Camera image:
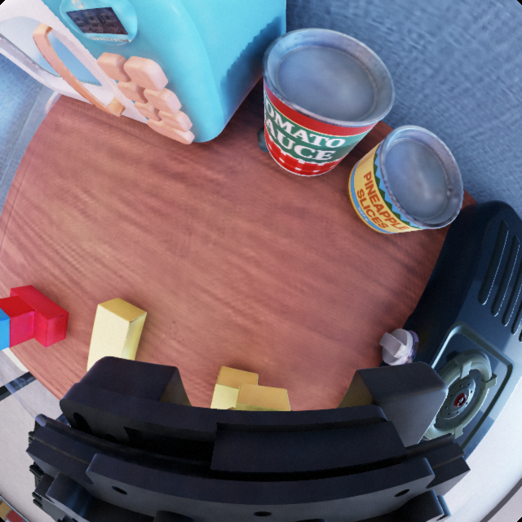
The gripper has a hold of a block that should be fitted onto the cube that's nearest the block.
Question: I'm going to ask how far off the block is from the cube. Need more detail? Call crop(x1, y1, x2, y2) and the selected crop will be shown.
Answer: crop(180, 330, 350, 500)
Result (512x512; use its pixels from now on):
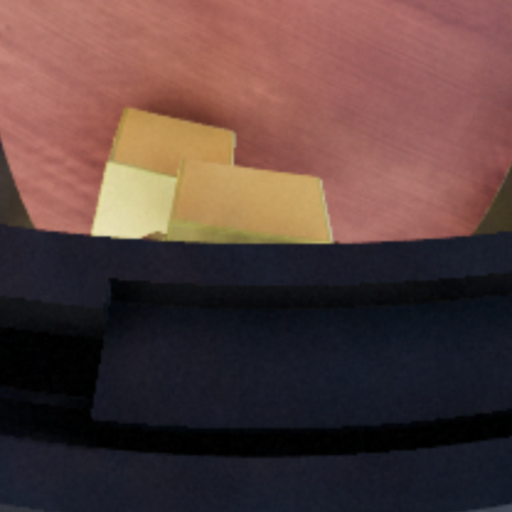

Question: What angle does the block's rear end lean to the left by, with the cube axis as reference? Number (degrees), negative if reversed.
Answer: 1

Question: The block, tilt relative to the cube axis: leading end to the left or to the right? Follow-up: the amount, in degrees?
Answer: 1° right

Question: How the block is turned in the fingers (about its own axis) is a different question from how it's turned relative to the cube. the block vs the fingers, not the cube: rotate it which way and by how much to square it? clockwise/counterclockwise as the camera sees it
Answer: counterclockwise, 8°

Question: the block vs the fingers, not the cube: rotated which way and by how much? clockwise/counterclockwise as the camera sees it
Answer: clockwise, 8°

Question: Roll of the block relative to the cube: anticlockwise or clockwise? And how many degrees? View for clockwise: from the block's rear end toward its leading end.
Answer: 4° anticlockwise

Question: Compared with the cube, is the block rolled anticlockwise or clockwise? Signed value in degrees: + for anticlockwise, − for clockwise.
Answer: 4

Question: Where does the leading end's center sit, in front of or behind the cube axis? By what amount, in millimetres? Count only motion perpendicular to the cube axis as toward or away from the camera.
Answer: 6.8 mm in front

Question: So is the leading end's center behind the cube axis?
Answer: No

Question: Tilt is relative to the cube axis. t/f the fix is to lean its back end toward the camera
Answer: false

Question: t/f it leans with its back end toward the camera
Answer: true
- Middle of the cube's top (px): [157, 226]
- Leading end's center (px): [239, 222]
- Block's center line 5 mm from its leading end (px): [239, 233]
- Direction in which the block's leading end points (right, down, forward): [0.00, 0.06, 1.00]
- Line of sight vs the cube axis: 36°
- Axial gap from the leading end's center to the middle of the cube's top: 5.3 mm
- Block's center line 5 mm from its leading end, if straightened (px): [239, 235]
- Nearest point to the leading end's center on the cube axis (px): [155, 239]
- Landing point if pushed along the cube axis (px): [239, 209]
